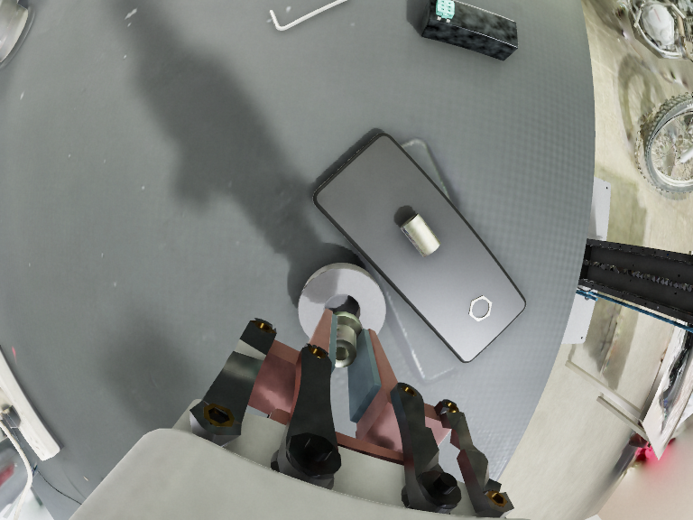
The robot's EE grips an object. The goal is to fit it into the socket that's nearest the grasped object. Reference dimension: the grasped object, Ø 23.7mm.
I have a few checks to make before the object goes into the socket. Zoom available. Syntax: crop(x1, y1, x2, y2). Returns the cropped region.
crop(270, 270, 380, 380)
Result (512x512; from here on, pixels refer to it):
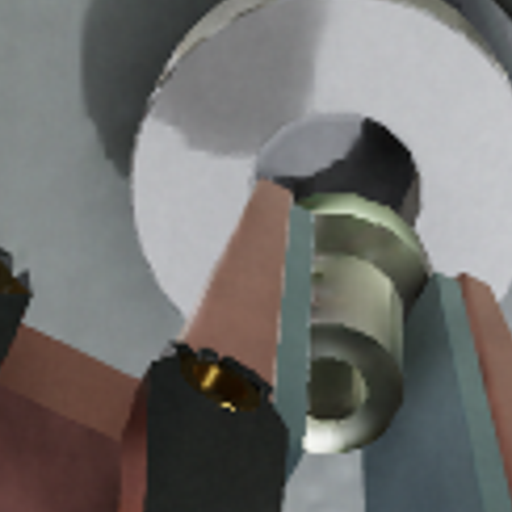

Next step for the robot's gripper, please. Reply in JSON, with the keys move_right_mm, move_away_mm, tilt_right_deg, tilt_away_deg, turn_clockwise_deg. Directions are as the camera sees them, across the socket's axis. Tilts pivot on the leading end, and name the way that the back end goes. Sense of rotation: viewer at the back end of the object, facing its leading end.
{"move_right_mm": 0.2, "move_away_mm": -1.5, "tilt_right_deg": 3, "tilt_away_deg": -3, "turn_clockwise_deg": 0}

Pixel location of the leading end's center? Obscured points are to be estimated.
(336, 284)

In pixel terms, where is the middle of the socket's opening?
(335, 195)

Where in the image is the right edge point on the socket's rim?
(423, 192)

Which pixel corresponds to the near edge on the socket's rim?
(332, 109)

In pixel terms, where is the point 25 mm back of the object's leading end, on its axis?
(327, 380)

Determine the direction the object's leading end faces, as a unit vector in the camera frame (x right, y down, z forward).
[0.03, -0.19, 0.98]

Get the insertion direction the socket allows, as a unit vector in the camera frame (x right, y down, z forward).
[-0.02, -0.14, 0.99]

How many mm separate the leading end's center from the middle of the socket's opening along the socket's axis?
31.2 mm

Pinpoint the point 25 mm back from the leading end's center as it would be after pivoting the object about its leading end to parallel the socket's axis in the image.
(338, 369)

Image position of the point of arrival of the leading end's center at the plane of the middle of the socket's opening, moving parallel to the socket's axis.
(333, 205)
